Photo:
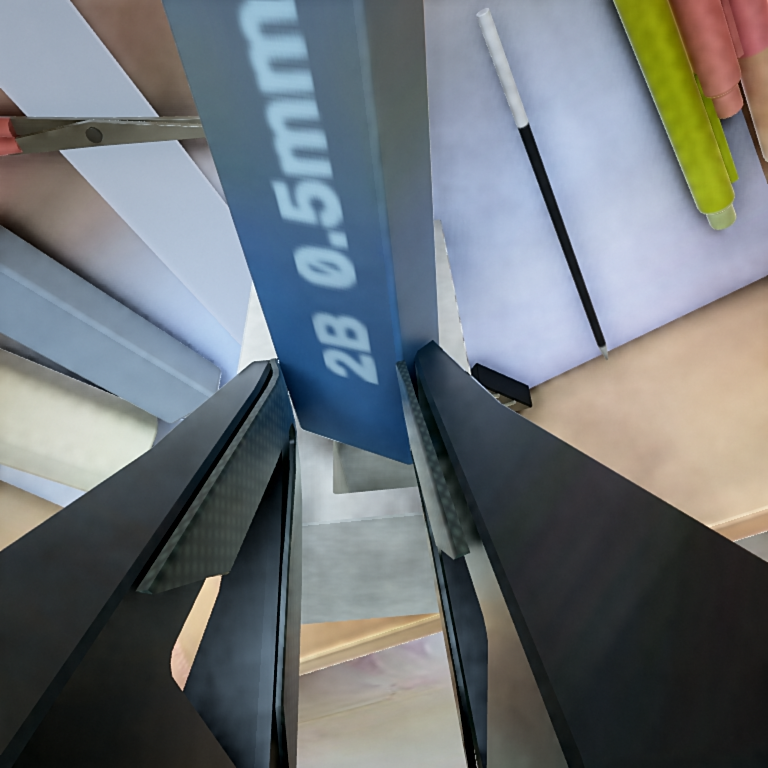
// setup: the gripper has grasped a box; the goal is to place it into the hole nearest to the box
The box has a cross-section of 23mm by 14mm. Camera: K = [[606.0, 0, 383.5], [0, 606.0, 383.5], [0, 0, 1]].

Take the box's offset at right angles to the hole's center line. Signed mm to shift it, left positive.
-2.4 mm

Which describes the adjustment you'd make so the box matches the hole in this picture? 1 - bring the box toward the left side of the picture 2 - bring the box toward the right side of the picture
2

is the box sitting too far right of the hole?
no

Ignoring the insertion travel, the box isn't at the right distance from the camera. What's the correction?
Move it farther from the camera.

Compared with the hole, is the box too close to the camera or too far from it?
Too close

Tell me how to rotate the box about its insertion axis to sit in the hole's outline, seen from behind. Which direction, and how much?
Counterclockwise, 28 degrees

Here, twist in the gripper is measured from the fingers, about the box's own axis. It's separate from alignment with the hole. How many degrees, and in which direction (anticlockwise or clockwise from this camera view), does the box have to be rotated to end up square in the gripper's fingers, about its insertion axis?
29°, anticlockwise

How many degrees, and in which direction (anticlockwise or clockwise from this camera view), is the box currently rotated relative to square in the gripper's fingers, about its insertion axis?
29°, clockwise
